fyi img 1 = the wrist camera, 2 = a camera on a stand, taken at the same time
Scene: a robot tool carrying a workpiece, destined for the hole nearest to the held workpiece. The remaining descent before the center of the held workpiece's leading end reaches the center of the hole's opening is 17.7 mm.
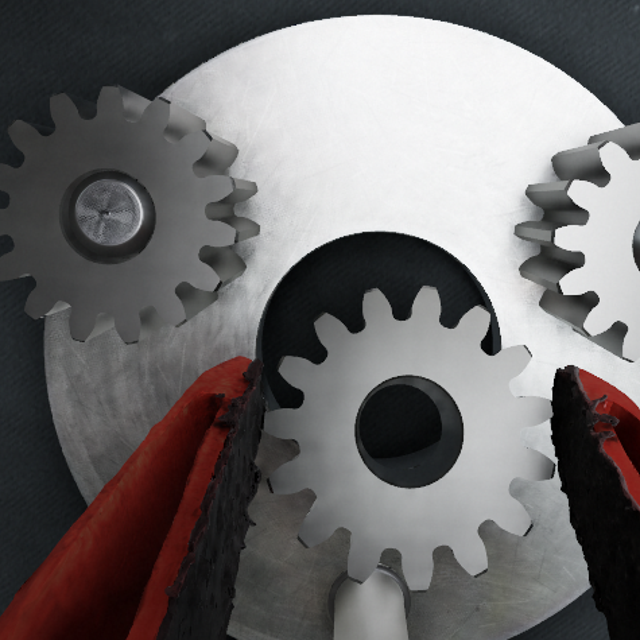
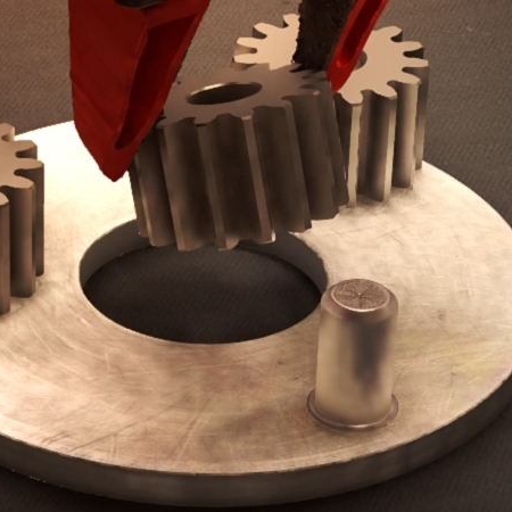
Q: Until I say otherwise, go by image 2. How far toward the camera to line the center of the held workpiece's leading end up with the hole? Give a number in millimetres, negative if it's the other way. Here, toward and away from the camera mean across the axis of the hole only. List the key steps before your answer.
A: Image 2: leading end at (244, 216), hole at (203, 274)
Image 1: leading end at (400, 426), hole at (379, 354)
Let g be the gap along the axis, d the offset away from image 2's camera, and s the offset to the right in image 2
s ≈ 7.8 mm
In image 2 it looks 12.0 mm out along the axis: 0.84 g + 0.54 d = 12.0
In image 1 it looks 13.4 mm out along the axis: 0.24 g - 0.68 d + 0.7 s = 13.4
Solving: g = 17.8 mm, d = -5.4 mm
Final answer: -5.4
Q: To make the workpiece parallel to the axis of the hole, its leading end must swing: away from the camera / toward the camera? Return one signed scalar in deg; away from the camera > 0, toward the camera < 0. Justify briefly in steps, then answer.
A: If it were straight, the workpiece would be seen about 59° from end-on
It's seen about 73° from end-on
Its back end leans 73 - 59 = 14° away from the camera, so its leading end points toward the camera
Final answer: 14
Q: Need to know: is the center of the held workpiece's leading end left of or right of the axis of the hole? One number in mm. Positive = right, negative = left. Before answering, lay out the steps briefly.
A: Leading end at (244, 216), hole at (203, 274)
Gap along the axis ≈ 17.7 mm
Pushed straight in, it lands at (241, 290)
Its miss has a component of 38.5 px right
Scale that way ≈ 4.92 px/mm
Offset = 38.5 / 4.92 = 7.8 mm
Final answer: 7.8
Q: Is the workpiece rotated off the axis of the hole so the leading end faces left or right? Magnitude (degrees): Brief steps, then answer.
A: Leading end at (244, 216)
20 mm back along its center line: (228, 120)
If it were straight, that would be at (248, 128)
The difference has a component of 20.5 px left
At about 5.09 px/mm, that's 20.5 / 5.09 = 4.0 mm
Its back end leans asin(4.0 / 20) = 12° that way, so its leading end points right
Final answer: right, 12°
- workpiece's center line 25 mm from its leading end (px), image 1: (409, 430)
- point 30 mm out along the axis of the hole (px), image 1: (386, 398)
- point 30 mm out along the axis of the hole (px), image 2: (207, 147)
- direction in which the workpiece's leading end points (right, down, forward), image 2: [0.16, 0.94, 0.31]
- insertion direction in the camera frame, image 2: [-0.04, 0.84, 0.53]
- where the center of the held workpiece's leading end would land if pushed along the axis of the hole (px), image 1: (394, 396)
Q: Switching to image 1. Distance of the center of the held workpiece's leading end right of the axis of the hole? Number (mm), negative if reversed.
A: 1.3
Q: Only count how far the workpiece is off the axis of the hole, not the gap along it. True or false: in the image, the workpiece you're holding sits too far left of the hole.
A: False
